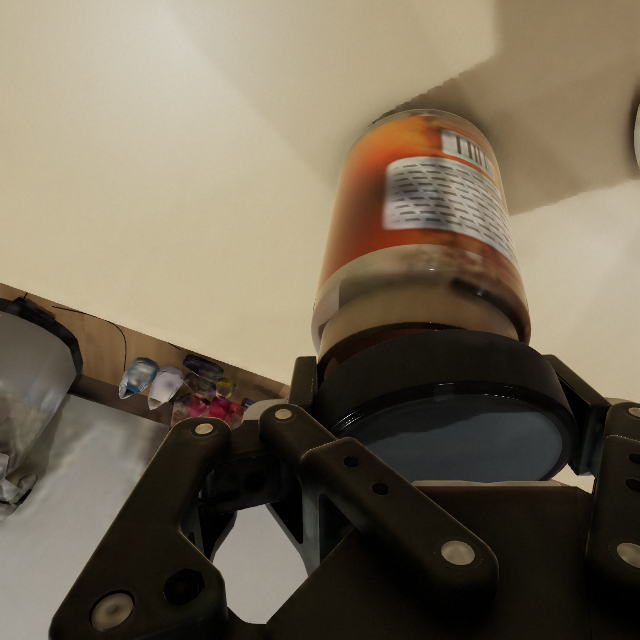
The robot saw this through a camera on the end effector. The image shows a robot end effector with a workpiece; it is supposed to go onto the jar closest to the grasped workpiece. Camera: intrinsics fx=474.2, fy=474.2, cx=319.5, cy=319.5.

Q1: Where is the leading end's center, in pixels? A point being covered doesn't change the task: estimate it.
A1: (431, 411)
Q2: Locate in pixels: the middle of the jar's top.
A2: (416, 390)
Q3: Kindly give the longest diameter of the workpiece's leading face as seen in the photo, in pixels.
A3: 247 px
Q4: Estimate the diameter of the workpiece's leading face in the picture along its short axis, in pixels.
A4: 137 px
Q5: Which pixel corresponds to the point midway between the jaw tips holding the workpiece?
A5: (417, 370)
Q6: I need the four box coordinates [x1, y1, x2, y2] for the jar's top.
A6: [316, 321, 526, 439]
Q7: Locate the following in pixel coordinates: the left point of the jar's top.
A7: (316, 388)
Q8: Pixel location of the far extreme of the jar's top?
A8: (417, 439)
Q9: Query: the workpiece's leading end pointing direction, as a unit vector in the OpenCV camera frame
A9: [0.00, -0.71, 0.71]
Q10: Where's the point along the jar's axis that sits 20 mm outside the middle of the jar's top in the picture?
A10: (416, 446)
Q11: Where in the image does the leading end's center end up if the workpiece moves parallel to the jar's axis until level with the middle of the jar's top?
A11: (431, 389)
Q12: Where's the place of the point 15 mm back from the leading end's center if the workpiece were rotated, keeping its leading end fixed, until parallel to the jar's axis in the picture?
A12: (432, 456)
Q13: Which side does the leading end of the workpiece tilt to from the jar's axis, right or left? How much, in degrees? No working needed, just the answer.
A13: left, 8°
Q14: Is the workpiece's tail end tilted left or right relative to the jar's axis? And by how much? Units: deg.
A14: right, 8°
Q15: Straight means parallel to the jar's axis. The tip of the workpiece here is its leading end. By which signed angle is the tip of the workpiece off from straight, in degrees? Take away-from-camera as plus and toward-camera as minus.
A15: +2°
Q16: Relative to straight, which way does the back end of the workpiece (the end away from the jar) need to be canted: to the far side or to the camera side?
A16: Far side
